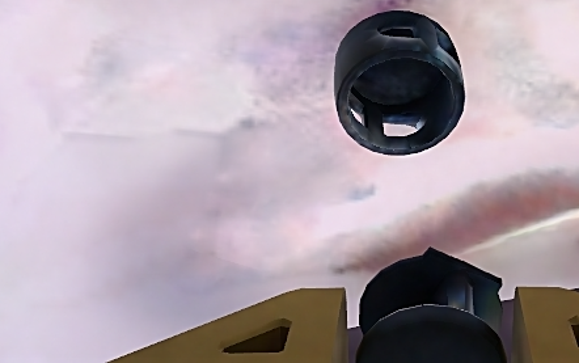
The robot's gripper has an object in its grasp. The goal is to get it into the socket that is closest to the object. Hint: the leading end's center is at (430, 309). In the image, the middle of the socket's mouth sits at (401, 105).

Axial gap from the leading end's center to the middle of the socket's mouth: 35.4 mm
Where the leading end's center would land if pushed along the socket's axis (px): (401, 93)
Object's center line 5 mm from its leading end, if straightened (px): (436, 352)

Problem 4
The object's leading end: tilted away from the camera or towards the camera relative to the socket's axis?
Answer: Away

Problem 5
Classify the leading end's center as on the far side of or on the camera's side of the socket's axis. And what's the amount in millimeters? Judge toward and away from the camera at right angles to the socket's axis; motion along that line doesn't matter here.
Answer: Camera's side, 1.7 mm

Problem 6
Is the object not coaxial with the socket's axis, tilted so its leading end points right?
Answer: Yes

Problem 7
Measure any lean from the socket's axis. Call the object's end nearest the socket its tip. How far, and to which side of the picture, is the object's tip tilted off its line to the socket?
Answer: 5.2° to the right
